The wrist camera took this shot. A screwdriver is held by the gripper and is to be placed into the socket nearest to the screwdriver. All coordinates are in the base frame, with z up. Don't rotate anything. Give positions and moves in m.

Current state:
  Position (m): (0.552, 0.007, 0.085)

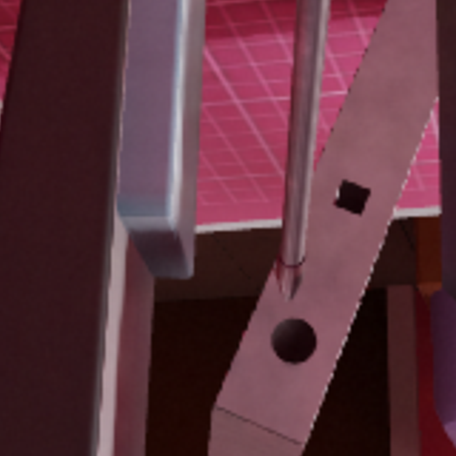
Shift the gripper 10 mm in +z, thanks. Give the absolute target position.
(0.552, 0.007, 0.095)
